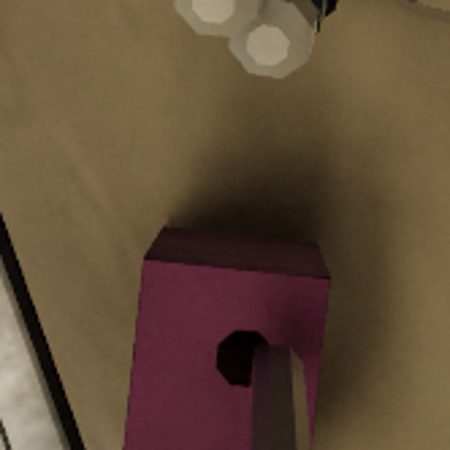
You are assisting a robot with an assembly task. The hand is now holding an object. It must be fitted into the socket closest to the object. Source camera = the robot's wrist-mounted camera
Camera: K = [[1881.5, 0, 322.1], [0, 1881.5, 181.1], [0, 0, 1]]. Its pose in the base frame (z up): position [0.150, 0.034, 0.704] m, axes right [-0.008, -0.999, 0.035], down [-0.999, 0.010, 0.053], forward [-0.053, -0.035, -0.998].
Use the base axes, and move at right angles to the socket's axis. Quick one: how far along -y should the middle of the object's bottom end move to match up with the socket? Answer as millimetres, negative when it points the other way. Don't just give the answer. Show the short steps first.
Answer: Move right ≈ -4.4 mm, along [-0.01, -1.00, 0.00]
Move toward the bottom of the picture ≈ -0.1 mm, along [-1.00, 0.01, 0.00]
y: -4.4 × -1.0 + -0.1 × 0.01 = 4.4 mm
Final answer: -4.4
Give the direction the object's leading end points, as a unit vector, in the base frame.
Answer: [0.12, 0.00, -0.99]
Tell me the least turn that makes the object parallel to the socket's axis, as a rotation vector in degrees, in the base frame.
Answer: [0, 7, 0]
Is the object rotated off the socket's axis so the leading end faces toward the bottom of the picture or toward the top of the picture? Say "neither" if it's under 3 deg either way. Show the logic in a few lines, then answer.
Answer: Leading end at (277, 368)
20 mm back along its center line: (278, 411)
If it were straight, that would be at (278, 392)
The difference has a component of 18.9 px toward the bottom of the picture
At about 8.06 px/mm, that's 18.9 / 8.06 = 2.3 mm
Its rear end leans asin(2.3 / 20) = 7° that way, so its leading end points toward the top of the picture
Final answer: Up
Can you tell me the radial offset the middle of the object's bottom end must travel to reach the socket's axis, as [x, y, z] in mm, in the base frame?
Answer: [0.2, 4.4, 0.0]
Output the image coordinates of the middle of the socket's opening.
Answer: (244, 358)
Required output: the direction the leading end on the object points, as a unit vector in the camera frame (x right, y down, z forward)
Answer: [-0.03, -0.17, 0.98]
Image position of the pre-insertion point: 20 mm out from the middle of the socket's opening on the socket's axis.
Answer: (243, 381)
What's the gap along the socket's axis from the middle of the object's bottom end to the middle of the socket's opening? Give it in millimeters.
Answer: Hard to tell from nearly end-on: roughly 0 to 13 mm. A look from the side would help.
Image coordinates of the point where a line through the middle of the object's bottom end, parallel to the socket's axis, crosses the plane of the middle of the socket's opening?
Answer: (276, 359)
